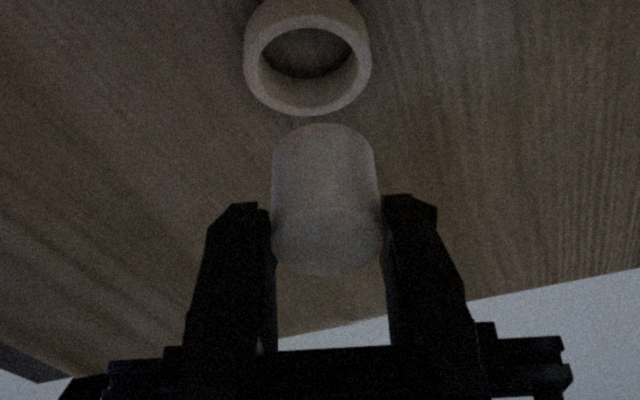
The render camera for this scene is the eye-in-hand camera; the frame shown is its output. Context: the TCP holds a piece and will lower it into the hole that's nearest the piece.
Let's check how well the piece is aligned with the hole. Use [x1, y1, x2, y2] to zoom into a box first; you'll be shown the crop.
[160, 0, 520, 360]
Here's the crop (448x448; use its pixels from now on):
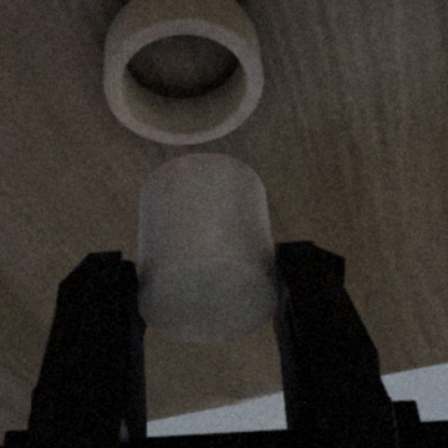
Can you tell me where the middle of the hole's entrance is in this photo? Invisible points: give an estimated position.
(183,88)
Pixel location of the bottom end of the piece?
(202,199)
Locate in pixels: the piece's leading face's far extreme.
(204,241)
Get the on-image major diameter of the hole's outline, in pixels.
125 px
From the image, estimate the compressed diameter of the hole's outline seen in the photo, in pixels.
98 px
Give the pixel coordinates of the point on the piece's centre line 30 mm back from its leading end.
(208,305)
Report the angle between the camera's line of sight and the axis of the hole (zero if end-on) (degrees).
40°
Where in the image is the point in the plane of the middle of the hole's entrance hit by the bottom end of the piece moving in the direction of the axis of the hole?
(195,97)
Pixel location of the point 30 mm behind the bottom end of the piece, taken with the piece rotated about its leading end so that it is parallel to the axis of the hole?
(209,310)
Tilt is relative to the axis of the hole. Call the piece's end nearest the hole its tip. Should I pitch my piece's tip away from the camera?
No.
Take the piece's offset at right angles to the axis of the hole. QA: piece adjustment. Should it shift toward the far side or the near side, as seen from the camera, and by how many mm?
Near side, 3.2 mm
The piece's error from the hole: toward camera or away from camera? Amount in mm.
Away from camera, 3.2 mm.
